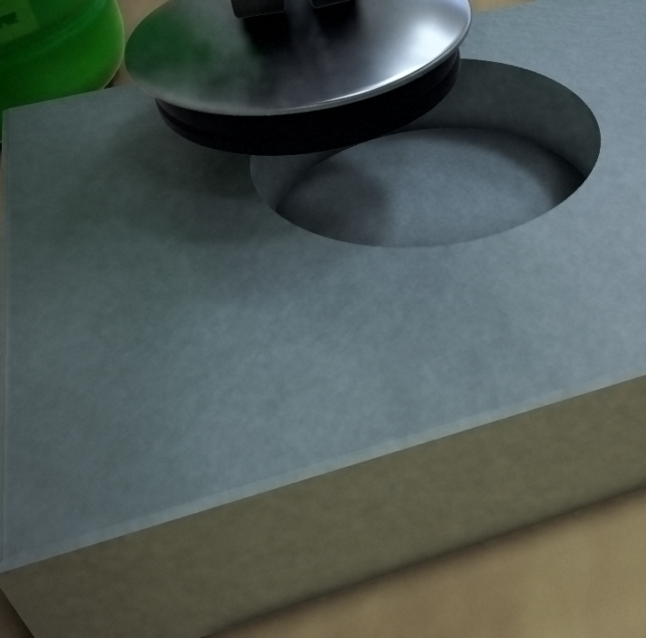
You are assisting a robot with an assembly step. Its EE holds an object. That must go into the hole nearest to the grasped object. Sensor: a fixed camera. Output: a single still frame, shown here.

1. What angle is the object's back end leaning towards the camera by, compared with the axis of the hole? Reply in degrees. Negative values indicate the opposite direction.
-1

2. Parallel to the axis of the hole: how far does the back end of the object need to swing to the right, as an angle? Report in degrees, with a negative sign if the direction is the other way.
1

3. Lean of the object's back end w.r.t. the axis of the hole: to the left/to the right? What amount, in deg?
1° left

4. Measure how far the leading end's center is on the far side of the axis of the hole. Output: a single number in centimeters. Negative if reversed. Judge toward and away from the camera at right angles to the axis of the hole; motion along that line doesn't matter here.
0.69

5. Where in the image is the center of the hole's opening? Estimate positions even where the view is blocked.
[425, 140]

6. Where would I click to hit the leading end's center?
[310, 77]

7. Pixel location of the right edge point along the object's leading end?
[459, 56]

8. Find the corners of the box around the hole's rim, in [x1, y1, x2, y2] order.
[251, 58, 599, 246]

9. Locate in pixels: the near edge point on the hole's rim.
[449, 244]

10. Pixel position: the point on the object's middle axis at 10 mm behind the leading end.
[298, 14]

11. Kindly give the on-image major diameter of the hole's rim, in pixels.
351

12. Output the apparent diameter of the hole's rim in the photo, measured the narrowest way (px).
186

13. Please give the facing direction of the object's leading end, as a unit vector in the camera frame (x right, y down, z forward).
[0.06, 0.75, 0.66]

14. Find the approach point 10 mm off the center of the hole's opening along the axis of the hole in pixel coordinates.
[419, 82]

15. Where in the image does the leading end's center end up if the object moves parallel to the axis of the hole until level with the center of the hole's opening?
[321, 131]

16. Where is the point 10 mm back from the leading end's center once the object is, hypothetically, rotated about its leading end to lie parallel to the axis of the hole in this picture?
[299, 15]
